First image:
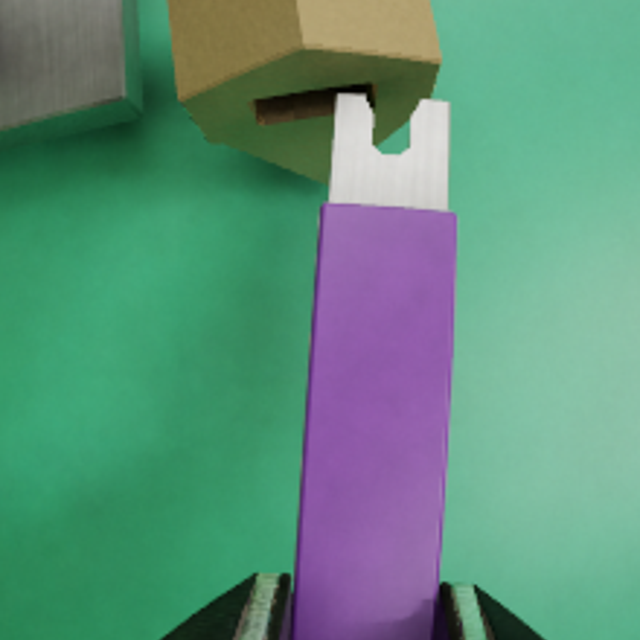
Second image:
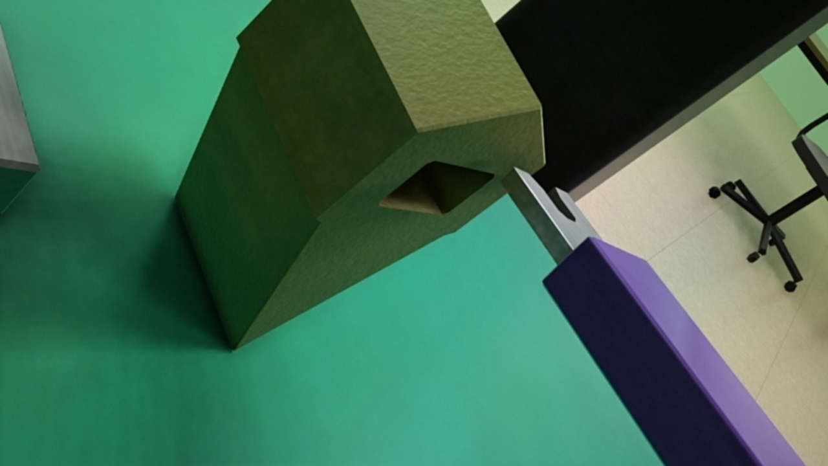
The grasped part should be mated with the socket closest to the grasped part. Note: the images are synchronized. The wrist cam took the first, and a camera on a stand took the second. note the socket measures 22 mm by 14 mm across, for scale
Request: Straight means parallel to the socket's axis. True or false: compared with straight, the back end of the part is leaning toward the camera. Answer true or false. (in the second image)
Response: true

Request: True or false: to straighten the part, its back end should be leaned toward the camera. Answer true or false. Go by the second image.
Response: false

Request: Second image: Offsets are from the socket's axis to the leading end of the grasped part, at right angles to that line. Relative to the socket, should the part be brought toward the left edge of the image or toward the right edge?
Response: It should be brought toward the left edge.

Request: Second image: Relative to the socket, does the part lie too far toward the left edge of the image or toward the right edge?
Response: It lies too far toward the right edge.

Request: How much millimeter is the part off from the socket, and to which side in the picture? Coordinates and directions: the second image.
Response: 15.7 mm to the right

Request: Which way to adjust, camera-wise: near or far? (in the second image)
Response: Near.

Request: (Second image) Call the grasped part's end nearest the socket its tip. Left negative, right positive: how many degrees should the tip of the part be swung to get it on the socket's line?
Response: 5°

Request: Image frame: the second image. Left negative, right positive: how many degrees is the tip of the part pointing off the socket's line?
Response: -5°
